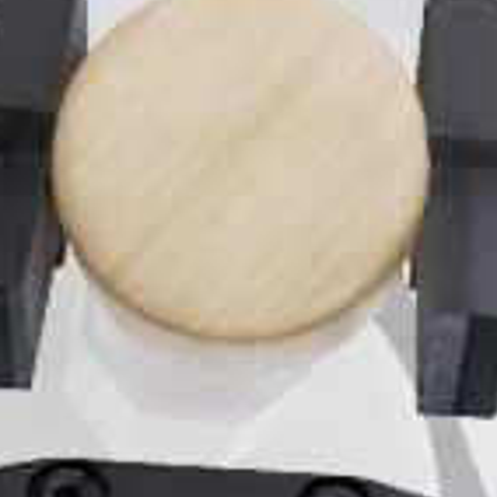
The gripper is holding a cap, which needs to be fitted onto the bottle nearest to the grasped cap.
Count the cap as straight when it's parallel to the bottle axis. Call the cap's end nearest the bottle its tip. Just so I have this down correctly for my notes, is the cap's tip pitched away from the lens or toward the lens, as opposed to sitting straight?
Away
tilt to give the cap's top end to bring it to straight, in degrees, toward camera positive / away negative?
-17°
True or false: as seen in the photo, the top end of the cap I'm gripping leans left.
True
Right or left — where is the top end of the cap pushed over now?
It is pushed over to the left.
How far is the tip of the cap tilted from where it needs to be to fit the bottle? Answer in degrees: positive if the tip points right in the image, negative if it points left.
+6°
